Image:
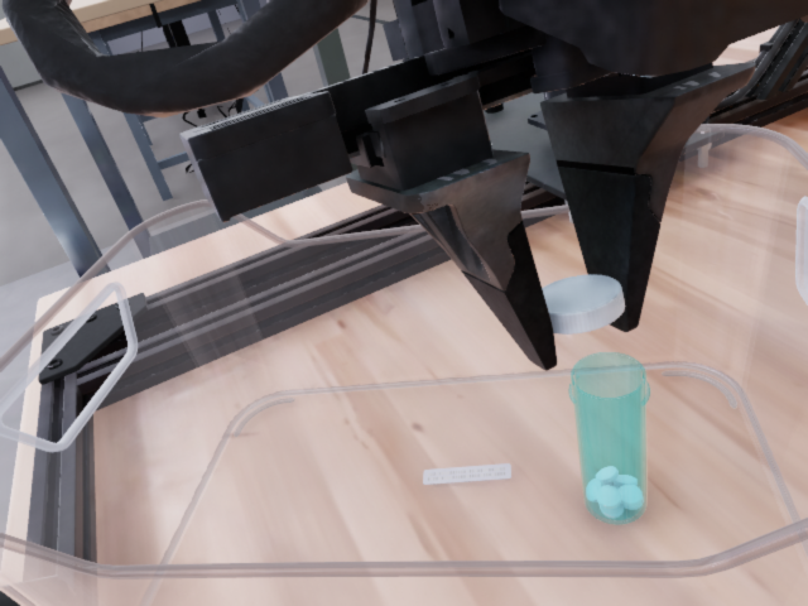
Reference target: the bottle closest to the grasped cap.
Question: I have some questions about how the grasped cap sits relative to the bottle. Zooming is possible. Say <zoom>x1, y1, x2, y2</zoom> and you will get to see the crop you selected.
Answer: <zoom>490, 240, 700, 450</zoom>
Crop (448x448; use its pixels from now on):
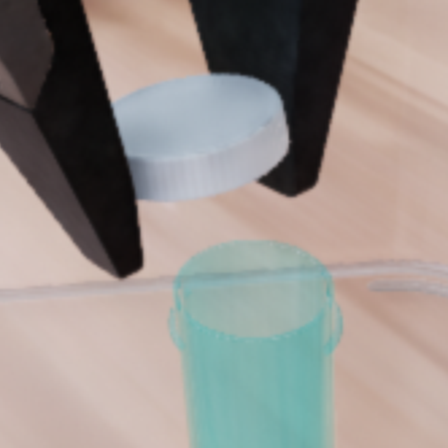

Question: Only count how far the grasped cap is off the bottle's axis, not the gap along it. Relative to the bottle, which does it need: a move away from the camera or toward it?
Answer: toward

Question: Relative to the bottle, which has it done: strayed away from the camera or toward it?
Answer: away

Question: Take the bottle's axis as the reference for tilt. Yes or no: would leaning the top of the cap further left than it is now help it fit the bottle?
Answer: no

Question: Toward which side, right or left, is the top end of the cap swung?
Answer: left

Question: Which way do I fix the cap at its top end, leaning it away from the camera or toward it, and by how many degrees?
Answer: Toward the camera, 9°

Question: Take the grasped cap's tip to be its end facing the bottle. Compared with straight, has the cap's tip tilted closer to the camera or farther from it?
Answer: Closer to the camera.
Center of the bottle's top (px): (252, 287)
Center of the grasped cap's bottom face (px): (191, 155)
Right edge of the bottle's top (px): (335, 284)
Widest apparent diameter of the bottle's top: 163 px
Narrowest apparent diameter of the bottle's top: 103 px
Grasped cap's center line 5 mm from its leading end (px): (184, 124)
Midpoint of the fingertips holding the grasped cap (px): (193, 223)
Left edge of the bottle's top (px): (171, 290)
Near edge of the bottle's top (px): (257, 341)
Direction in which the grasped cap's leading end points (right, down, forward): [0.28, 0.88, 0.38]
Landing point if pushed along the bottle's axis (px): (201, 283)
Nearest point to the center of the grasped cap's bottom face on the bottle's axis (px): (244, 158)
